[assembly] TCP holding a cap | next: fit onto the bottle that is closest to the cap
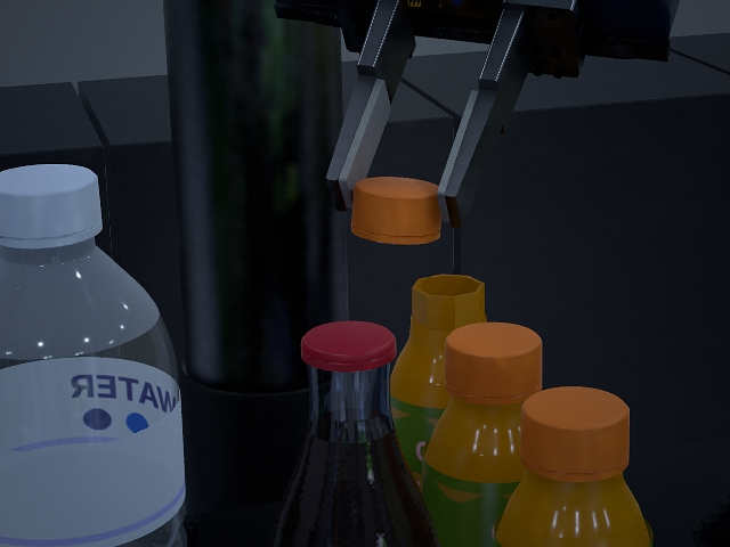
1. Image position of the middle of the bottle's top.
(448, 285)
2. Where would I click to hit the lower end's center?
(395, 233)
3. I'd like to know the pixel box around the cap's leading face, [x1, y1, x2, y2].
[350, 222, 440, 245]
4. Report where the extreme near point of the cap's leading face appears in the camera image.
(395, 245)
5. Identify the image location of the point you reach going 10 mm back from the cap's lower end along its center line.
(397, 207)
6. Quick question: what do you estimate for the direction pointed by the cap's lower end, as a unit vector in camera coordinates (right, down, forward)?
[-0.06, 0.96, 0.27]
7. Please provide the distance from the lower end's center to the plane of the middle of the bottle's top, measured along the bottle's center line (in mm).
21.9
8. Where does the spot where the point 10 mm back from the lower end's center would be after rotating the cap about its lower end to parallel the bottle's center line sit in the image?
(395, 207)
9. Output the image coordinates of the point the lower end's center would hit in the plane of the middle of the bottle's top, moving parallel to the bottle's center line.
(396, 291)
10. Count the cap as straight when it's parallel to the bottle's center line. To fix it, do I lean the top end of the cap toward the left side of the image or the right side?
Left side
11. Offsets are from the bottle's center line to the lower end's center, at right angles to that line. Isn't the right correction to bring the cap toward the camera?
No
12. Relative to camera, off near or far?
Near
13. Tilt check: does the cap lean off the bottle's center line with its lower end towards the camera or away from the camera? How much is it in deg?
3 degrees towards
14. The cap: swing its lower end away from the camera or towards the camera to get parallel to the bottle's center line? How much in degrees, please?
3 degrees away
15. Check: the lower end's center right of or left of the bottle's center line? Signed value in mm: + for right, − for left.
-19.1
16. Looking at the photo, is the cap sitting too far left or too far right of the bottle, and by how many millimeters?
Too far left, 19.1 mm
